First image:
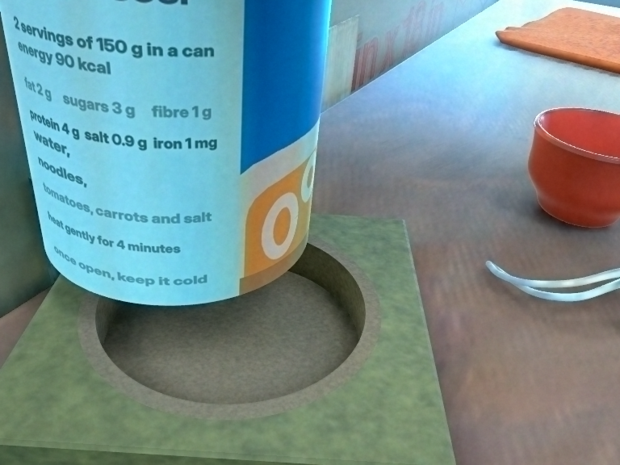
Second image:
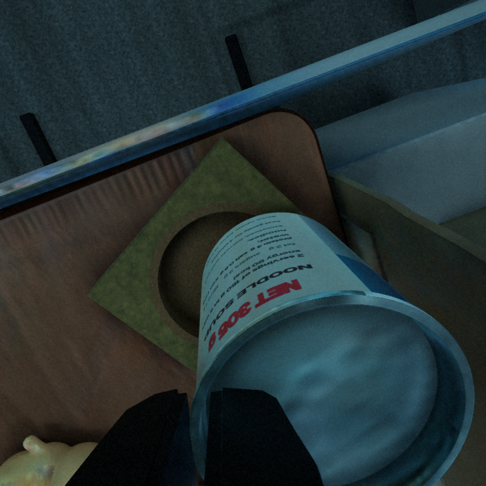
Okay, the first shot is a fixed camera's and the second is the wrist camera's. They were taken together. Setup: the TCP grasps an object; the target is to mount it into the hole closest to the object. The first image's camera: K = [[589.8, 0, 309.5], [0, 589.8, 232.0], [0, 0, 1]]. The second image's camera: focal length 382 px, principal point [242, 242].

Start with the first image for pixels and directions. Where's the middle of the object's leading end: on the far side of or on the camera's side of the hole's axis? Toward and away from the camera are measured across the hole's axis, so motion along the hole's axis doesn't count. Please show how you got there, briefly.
The first image: leading end at [181, 225], hole at [234, 300]
The second image: leading end at [276, 285], hole at [229, 280]
Let g be the gap along the axis, d the offset away from the first image's camera, and s the offset to the right in the first image
s ≈ -11.9 mm
In the first image it looks 18.4 mm out along the axis: 0.77 g + 0.64 d + 0.03 s = 18.4
In the second image it looks 19.3 mm across the axis (right is positive): 0.79 d - 0.62 s = 19.3
Solving: g = 11.8 mm, d = 15.1 mm
=> far side
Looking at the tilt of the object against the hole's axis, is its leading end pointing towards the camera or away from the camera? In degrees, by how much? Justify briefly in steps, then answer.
If it were straight, the object would be seen about 58° from end-on
It's seen about 58° from end-on
Its back end leans 58 - 58 = 0°
=> 0 deg
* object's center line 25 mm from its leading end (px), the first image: [178, 130]
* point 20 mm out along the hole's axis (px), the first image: [234, 229]
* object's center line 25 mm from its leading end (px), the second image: [288, 313]
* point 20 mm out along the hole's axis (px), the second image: [232, 299]
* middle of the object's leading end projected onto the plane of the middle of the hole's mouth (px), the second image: [272, 275]
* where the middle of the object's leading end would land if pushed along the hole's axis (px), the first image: [184, 264]
